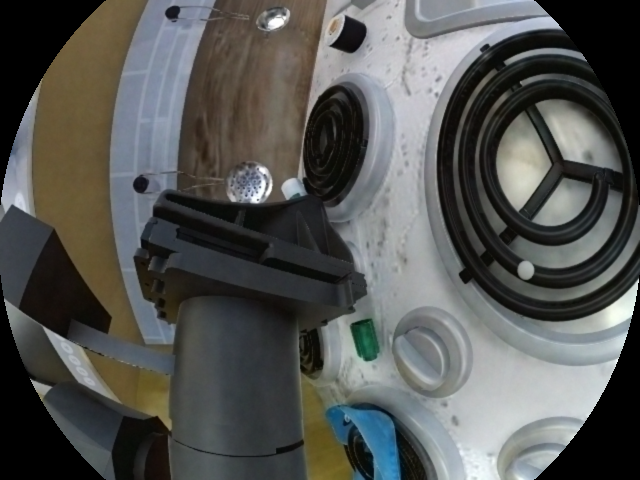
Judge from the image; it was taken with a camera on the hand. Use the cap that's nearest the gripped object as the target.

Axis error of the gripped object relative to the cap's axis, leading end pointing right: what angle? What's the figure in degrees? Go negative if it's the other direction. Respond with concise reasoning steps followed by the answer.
Leading end at x=353, y=312
50 mm back along its center line: x=322, y=248
If it were straight, that would be at x=335, y=241
The difference has a component of 14.7 px left
At about 1.43 px/mm, that's 14.7 / 1.43 = 10.3 mm
Its back end leans asin(10.3 / 50) = 12° that way, so its leading end points right
Final answer: +12
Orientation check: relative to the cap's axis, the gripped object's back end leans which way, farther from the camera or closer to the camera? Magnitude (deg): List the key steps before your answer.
If it were straight, the gripped object would be seen about 82° from end-on
It's seen about 90° from end-on
Its back end leans 90 - 82 = 8° farther from the camera, so its leading end points closer to the camera
Final answer: farther, 8 deg
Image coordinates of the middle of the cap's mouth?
x=361, y=322
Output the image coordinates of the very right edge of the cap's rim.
x=371, y=319
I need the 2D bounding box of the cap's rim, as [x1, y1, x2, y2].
[351, 318, 371, 325]
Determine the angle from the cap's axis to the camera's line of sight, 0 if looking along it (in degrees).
79 deg
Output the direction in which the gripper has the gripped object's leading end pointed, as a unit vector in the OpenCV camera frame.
[0.41, 0.84, -0.36]
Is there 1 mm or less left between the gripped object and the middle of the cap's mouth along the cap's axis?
no
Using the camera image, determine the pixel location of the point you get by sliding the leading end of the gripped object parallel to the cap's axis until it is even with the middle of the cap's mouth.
x=356, y=323
